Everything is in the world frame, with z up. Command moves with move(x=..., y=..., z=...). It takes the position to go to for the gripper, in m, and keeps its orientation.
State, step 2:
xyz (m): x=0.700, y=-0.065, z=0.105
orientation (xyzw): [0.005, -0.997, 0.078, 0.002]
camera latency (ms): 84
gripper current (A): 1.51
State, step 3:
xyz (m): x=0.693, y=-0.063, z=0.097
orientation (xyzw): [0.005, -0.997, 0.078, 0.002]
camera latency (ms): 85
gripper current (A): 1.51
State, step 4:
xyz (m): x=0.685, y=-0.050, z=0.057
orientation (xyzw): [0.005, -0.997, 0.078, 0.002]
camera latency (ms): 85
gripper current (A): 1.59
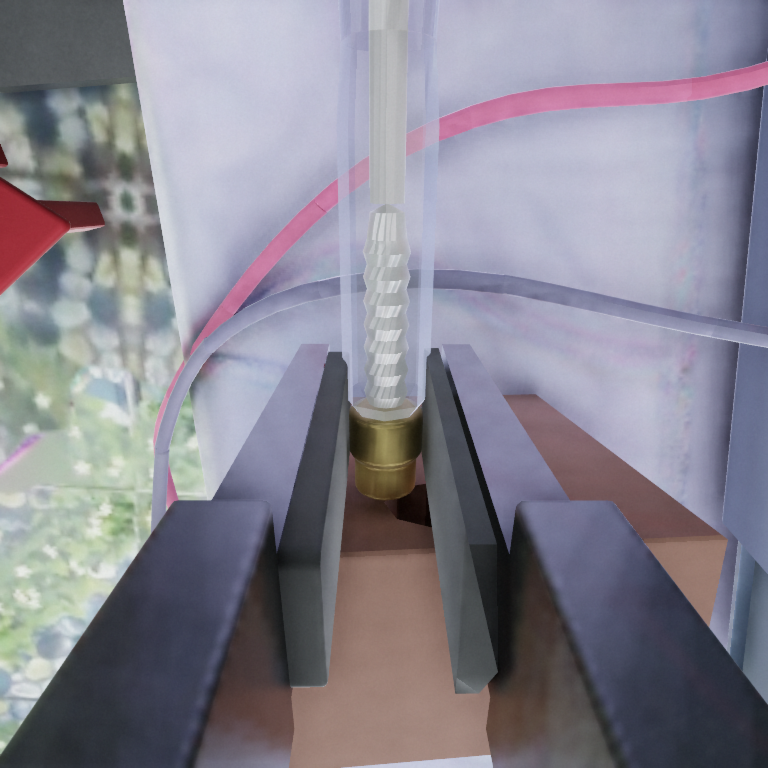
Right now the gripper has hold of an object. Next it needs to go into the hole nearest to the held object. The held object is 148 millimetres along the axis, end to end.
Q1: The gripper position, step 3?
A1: x=0.693, y=-0.063, z=0.097
